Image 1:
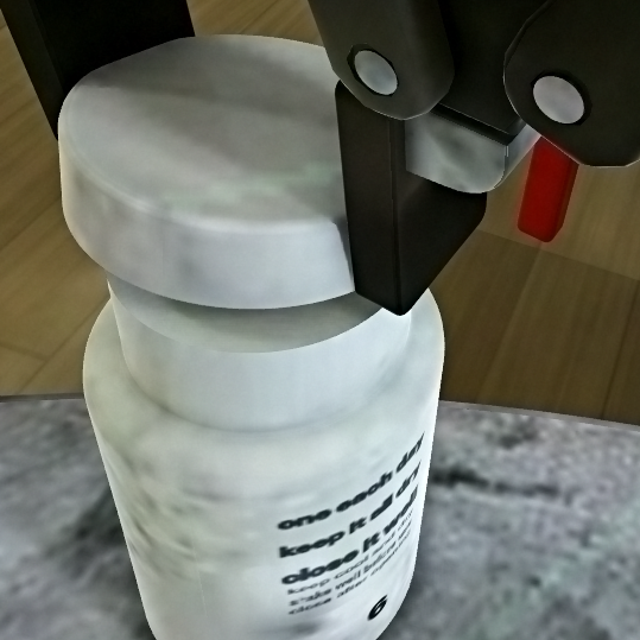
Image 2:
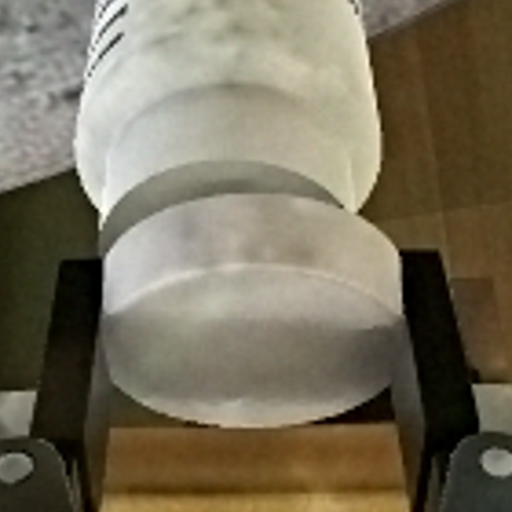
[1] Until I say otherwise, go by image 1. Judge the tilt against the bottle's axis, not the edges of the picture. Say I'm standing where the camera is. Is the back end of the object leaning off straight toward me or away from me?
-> Away
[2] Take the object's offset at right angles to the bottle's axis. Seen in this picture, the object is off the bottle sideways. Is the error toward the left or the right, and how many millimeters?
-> Toward the left, 1 mm
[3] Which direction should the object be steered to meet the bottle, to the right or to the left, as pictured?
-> It should be steered to the right.
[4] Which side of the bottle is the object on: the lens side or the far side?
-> the far side
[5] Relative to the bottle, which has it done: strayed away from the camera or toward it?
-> away
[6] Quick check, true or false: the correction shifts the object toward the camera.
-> True
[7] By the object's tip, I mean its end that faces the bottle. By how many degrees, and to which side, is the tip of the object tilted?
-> 5.5° to the left
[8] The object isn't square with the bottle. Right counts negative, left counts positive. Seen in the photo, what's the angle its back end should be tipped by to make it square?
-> 5.5°
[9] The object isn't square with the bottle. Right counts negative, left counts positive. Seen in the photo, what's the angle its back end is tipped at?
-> -5.5°
